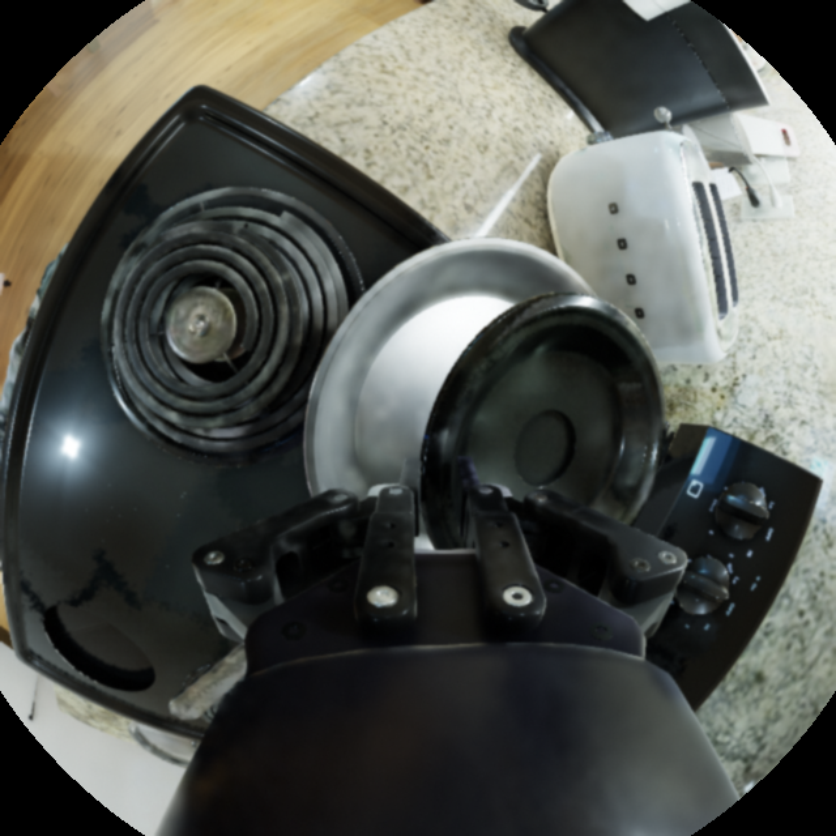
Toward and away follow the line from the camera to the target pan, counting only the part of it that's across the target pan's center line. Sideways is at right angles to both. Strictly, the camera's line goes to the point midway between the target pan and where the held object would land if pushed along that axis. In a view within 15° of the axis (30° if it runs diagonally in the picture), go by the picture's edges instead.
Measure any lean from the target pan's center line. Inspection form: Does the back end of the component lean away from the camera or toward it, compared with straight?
The back end leans 6° toward the camera.
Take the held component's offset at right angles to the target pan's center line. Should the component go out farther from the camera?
Yes
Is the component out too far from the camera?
No
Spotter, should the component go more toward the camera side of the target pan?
No
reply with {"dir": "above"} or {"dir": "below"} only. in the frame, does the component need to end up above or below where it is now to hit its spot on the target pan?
{"dir": "below"}
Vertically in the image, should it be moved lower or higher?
Lower
